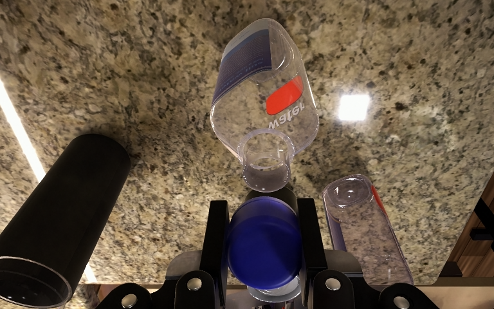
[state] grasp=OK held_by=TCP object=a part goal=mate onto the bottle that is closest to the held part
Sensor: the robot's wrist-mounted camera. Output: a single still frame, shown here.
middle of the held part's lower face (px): (264, 229)
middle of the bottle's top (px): (266, 174)
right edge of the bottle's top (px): (291, 173)
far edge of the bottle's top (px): (267, 192)
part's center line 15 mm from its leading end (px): (264, 245)
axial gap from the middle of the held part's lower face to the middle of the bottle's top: 38 mm
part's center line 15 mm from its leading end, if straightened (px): (265, 259)
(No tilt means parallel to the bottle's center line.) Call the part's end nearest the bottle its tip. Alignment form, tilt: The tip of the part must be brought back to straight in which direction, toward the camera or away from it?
The tip must be brought back 25° toward the camera.
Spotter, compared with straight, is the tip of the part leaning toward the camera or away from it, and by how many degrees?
Away from the camera, 25°
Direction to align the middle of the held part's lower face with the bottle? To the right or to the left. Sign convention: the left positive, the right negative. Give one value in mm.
-2
